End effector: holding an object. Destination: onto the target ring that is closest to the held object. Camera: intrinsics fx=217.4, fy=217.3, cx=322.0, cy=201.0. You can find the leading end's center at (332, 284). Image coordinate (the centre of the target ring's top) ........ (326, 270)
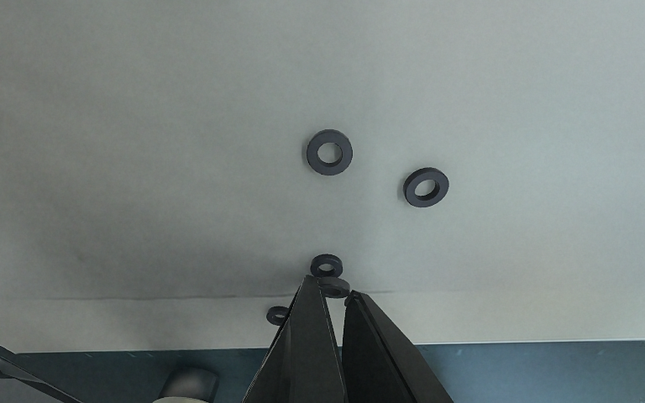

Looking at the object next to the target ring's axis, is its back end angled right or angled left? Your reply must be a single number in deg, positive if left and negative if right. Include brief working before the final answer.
Leading end at (332, 284)
10 mm back along its center line: (329, 325)
If it were straight, that would be at (333, 321)
The difference has a component of 4.4 px left
At about 4.27 px/mm, that's 4.4 / 4.27 = 1.0 mm
Its back end leans asin(1.0 / 10) = 6° that way, so its leading end points right
Final answer: 6

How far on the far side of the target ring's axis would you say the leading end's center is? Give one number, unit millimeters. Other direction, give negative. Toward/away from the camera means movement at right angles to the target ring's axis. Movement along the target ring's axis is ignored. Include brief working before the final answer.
Leading end at (332, 284), target ring at (326, 270)
Gap along the axis ≈ 4.6 mm
Pushed straight on, it lands at (332, 270)
Its miss has a component of 0.1 px to the near side
Scale that way ≈ 2.36 px/mm
Offset = 0.1 / 2.36 = 0.0 mm
Final answer: 0.0

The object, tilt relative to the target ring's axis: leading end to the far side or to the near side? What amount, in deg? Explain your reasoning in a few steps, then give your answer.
If it were straight, the object would be seen about 53° from end-on
It's seen about 68° from end-on
Its back end leans 68 - 53 = 15° to the far side, so its leading end points to the near side
Final answer: Near side, 15 deg
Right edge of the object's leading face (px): (350, 286)
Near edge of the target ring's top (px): (326, 258)
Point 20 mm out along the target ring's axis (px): (326, 346)
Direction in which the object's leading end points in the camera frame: [0.12, -0.73, 0.67]
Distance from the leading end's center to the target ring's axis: 1.7 mm
